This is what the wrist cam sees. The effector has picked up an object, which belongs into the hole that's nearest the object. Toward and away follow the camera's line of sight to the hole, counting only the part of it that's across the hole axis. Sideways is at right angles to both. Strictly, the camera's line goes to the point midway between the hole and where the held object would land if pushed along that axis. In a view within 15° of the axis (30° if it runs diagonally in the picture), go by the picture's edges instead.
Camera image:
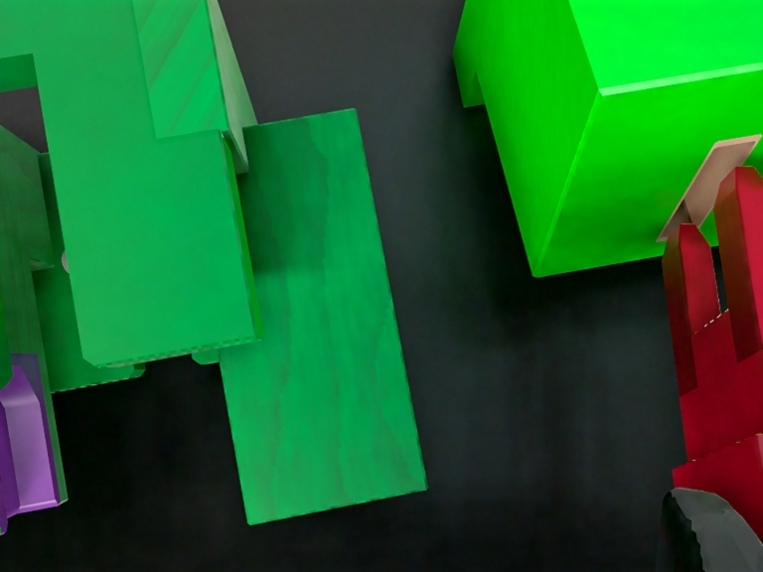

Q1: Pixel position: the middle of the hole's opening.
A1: (703, 193)

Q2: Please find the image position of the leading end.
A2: (707, 203)

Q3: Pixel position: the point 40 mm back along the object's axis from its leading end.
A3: (751, 483)

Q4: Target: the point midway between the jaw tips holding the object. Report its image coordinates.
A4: (760, 551)

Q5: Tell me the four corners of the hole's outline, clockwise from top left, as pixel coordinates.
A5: (714, 147), (756, 140), (694, 231), (659, 237)

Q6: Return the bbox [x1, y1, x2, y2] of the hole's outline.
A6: [659, 140, 756, 237]

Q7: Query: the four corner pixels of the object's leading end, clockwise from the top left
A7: (734, 163), (759, 163), (685, 236), (663, 236)

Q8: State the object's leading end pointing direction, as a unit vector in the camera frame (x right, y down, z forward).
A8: [-0.02, -0.94, 0.34]

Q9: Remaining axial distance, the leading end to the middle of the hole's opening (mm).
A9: 1.5 mm

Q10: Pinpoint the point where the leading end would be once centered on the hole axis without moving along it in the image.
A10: (707, 202)

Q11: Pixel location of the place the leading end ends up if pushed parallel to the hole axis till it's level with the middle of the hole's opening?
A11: (704, 194)

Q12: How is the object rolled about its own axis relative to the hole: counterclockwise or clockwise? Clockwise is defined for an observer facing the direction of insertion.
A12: Clockwise

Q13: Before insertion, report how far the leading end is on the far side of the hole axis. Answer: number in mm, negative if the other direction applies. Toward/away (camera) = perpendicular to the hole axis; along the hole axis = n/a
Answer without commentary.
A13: +0.2

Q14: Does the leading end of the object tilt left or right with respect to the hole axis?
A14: Right

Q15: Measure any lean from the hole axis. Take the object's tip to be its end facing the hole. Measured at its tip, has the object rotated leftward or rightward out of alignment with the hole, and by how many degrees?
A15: Rightward, 10°

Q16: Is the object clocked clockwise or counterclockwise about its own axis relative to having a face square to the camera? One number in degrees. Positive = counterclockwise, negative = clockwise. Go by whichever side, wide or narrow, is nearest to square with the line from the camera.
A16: -27
